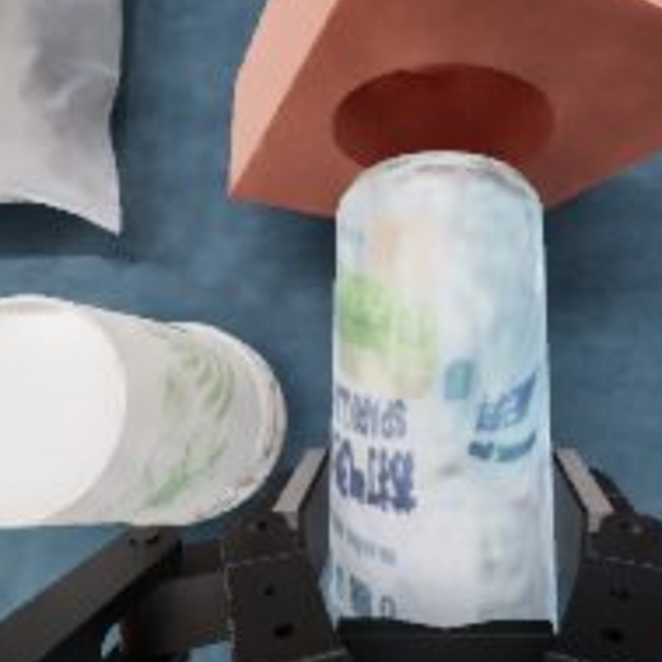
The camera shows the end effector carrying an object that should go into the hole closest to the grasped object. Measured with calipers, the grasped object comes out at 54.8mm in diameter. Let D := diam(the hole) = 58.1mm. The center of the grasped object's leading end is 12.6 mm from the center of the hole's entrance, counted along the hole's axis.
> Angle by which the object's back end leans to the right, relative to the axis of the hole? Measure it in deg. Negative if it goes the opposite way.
0
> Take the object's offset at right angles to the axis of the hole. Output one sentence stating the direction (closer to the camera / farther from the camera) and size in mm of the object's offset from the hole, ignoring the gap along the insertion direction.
The object is 8.7 mm farther from the camera.
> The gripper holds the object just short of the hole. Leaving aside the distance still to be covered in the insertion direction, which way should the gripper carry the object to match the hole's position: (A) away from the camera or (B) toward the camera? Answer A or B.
B
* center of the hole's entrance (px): [442, 134]
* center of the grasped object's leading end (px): [438, 193]
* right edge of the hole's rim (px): [554, 131]
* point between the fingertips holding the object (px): [440, 489]
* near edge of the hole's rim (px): [442, 63]
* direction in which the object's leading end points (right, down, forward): [0.00, -0.99, 0.17]
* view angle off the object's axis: 66°
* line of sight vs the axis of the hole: 61°
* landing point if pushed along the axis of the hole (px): [438, 150]
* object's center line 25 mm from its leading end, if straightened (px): [439, 281]
